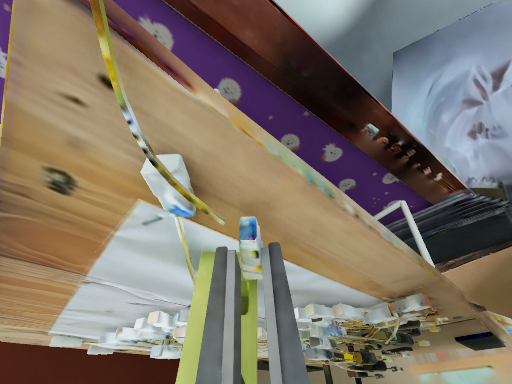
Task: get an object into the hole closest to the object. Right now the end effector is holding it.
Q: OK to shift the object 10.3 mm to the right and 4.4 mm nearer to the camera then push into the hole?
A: Not yet. That move goes the wrong way. Swing the object's rear end 3° to the right, pivoting on its leading end. Shift the object 10.3 mm to the left and 4.4 mm nearer to the camera. Then slide it straight in.
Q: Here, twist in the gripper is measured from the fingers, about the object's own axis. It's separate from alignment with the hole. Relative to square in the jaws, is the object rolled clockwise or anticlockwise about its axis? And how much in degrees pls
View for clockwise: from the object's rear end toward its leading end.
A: clockwise, 3°
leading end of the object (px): (254,267)
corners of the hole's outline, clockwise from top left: (223,280), (249,280), (248,314), (219,314)
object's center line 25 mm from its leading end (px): (249,236)
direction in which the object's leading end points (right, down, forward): [0.07, 0.68, 0.73]
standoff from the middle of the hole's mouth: 19.5 mm
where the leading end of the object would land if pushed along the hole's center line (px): (254,284)
